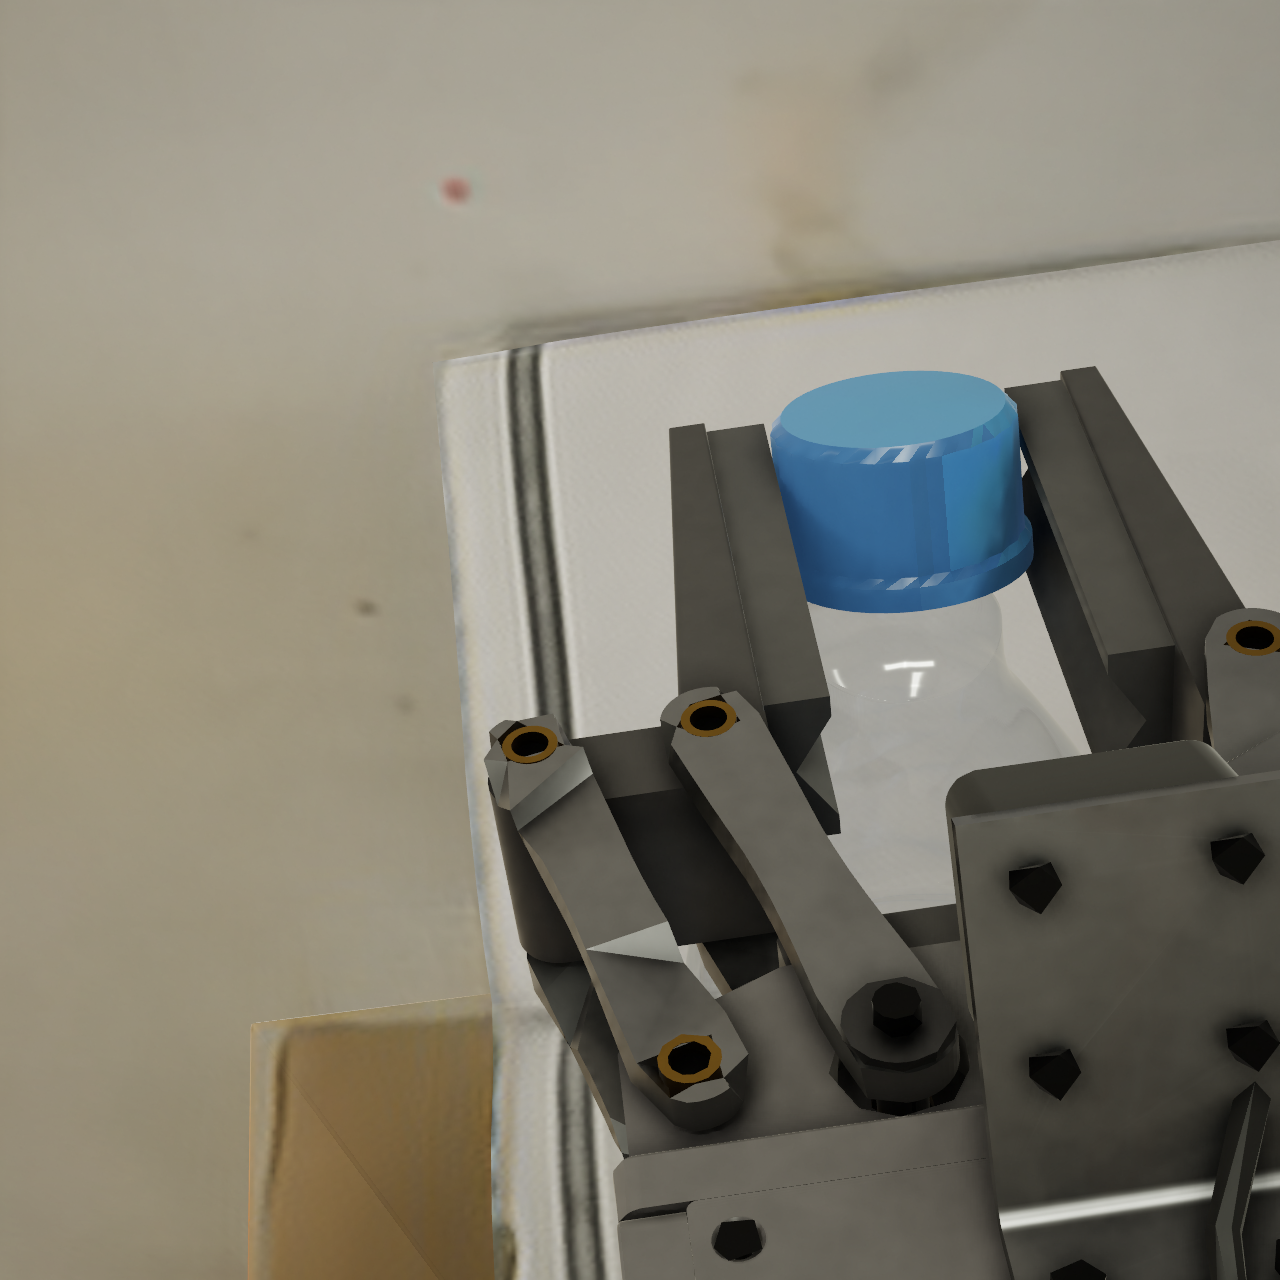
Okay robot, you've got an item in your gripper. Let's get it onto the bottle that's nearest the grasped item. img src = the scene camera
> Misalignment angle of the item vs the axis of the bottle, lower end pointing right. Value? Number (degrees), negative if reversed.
0

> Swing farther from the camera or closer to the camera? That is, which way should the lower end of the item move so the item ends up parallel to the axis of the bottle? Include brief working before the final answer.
Lower end at (905, 560)
20 mm back along its center line: (892, 414)
If it were straight, that would be at (896, 445)
The difference has a component of 40.4 px farther from the camera
At about 5.41 px/mm, that's 40.4 / 5.41 = 7.5 mm
Its upper end leans asin(7.5 / 20) = 22° that way, so its lower end points closer to the camera
=> farther

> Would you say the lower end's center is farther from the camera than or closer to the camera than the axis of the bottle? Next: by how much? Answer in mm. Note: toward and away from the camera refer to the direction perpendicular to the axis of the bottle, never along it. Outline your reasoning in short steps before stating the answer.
Lower end at (905, 560), bottle at (900, 624)
Gap along the axis ≈ 6.7 mm
Pushed straight on, it lands at (907, 596)
Its miss has a component of 26.8 px farther from the camera
Scale that way ≈ 5.55 px/mm
Offset = 26.8 / 5.55 = 4.8 mm
=> farther, 4.8 mm
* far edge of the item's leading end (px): (901, 513)
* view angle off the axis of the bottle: 44°
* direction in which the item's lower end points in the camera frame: [0.12, 0.90, 0.41]
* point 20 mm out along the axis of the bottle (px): (891, 512)
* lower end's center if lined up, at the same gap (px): (897, 588)
